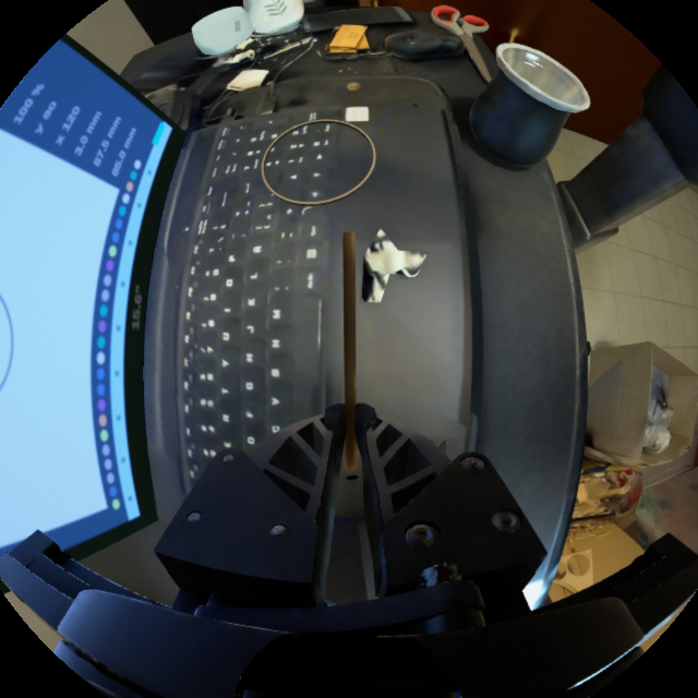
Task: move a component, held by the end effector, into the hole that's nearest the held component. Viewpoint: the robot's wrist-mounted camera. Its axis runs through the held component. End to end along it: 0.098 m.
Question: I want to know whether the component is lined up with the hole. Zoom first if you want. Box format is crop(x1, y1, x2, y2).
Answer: crop(280, 400, 390, 510)
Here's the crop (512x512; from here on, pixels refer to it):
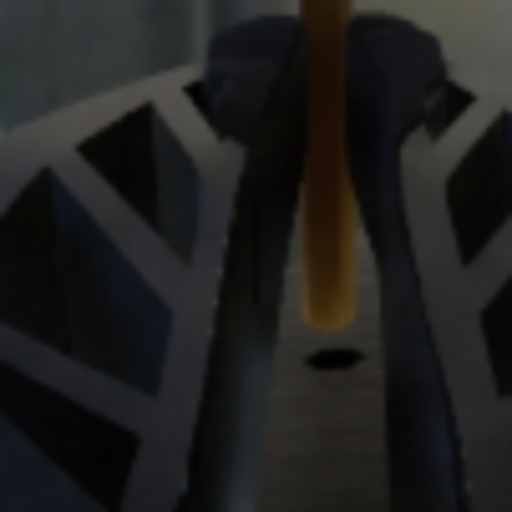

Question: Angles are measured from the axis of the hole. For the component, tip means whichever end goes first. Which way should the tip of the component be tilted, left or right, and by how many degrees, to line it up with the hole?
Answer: Right, 5 degrees

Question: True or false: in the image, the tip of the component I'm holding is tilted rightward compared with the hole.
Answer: False

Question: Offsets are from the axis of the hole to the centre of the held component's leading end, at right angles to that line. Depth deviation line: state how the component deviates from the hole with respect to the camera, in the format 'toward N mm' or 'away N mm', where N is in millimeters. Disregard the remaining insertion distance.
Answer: away 2.0 mm

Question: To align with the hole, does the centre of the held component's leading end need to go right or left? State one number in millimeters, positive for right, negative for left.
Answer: 0.1

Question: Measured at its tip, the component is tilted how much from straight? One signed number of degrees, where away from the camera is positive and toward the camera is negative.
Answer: +11°
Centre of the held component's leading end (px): [328, 318]
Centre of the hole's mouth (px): [334, 358]
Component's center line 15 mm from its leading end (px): [327, 177]
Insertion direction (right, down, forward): [0.11, 0.99, -0.04]
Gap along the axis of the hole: 3.5 mm
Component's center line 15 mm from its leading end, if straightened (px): [310, 168]
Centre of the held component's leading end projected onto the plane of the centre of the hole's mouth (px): [332, 351]
